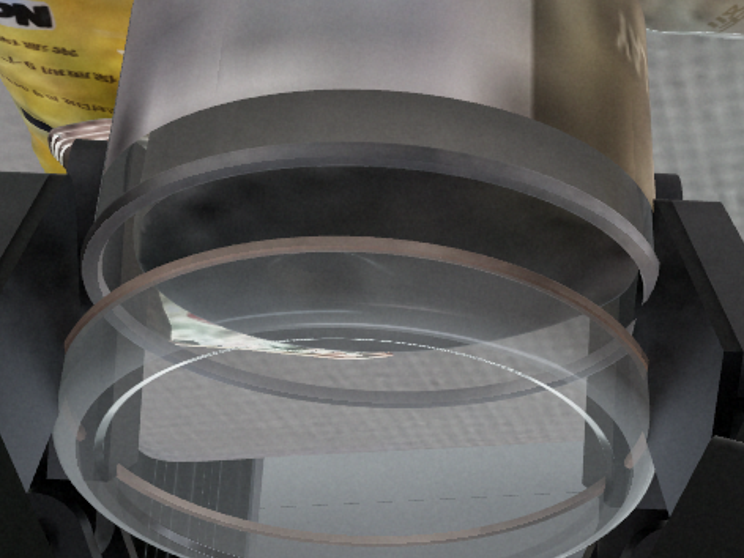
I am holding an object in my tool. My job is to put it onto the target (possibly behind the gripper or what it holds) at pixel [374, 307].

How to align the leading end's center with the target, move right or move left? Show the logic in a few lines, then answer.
Leading end at (359, 409), target at (374, 307)
Gap along the axis ≈ 7.1 mm
Pushed straight on, it lands at (362, 348)
Its miss has a component of 10.2 px left
Scale that way ≈ 9.54 px/mm
Offset = 10.2 / 9.54 = 1.1 mm
Final answer: right

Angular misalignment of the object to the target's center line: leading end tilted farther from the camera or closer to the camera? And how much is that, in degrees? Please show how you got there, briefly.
If it were straight, the object would be seen about 69° from end-on
It's seen about 60° from end-on
Its rear end leans 69 - 60 = 9° closer to the camera, so its leading end points farther from the camera
Final answer: farther, 9°

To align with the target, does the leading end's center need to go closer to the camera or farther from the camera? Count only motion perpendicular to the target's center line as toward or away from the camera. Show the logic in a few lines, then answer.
Leading end at (359, 409), target at (374, 307)
Gap along the axis ≈ 7.1 mm
Pushed straight on, it lands at (362, 348)
Its miss has a component of 41.3 px farther from the camera
Scale that way ≈ 3.91 px/mm
Offset = 41.3 / 3.91 = 10.6 mm
Final answer: closer
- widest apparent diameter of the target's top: 585 px
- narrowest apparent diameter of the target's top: 252 px
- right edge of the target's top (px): (663, 320)
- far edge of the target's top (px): (368, 412)
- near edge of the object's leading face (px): (366, 233)
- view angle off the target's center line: 65°
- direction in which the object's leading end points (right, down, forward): [0.02, -0.82, 0.58]
